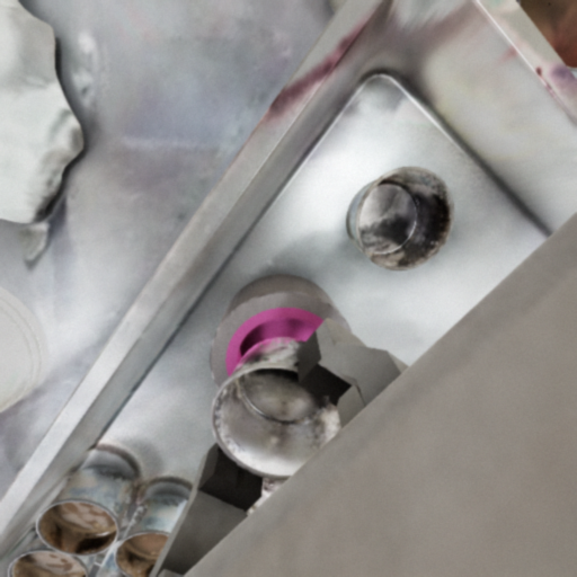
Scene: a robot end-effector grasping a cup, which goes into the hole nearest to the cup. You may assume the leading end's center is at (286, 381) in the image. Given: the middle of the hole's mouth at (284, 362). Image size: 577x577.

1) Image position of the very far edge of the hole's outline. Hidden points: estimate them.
(288, 402)
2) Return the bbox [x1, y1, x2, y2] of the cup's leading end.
[238, 335, 336, 422]
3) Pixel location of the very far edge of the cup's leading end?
(289, 422)
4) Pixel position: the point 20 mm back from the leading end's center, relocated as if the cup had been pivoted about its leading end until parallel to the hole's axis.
(289, 418)
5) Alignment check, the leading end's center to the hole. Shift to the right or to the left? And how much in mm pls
right, 0.2 mm
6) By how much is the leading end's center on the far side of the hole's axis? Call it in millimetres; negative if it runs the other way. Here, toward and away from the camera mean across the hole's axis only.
0.0
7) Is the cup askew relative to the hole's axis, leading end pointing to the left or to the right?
right
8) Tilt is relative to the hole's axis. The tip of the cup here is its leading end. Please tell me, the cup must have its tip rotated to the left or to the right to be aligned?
To the left.
